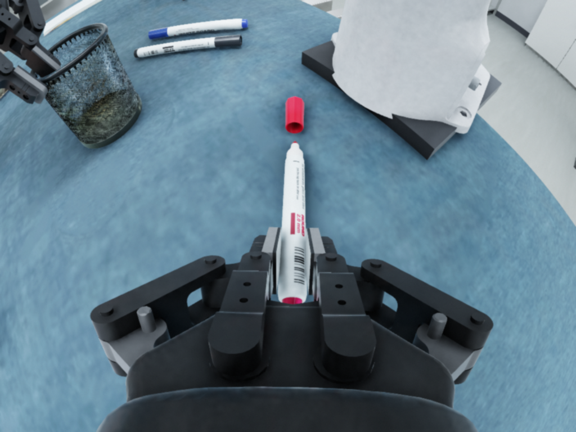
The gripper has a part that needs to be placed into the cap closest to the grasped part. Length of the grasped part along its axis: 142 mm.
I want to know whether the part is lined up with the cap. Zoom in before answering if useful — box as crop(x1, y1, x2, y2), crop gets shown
crop(250, 90, 350, 190)
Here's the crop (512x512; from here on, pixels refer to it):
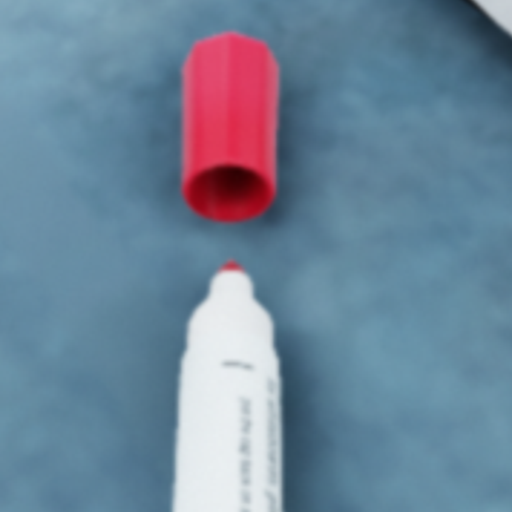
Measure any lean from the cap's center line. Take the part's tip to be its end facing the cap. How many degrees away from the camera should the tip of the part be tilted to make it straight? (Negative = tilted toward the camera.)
-14°
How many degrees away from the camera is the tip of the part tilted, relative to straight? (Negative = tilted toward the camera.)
14°
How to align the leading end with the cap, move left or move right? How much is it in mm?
Left, 0.7 mm
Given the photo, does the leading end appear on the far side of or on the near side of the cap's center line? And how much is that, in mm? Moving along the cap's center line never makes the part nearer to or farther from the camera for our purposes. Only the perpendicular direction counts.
Far side, 3.0 mm
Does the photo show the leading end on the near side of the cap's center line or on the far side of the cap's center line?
Far side
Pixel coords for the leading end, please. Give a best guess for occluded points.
[231, 264]
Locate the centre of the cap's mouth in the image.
[228, 193]
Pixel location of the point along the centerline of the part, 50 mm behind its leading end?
[228, 479]
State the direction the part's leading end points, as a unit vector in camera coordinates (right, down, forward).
[0.03, -0.78, 0.63]
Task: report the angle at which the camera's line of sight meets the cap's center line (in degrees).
47°
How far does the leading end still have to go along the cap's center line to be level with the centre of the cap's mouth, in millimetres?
13.0 mm
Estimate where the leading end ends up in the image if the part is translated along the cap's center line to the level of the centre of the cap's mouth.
[232, 205]
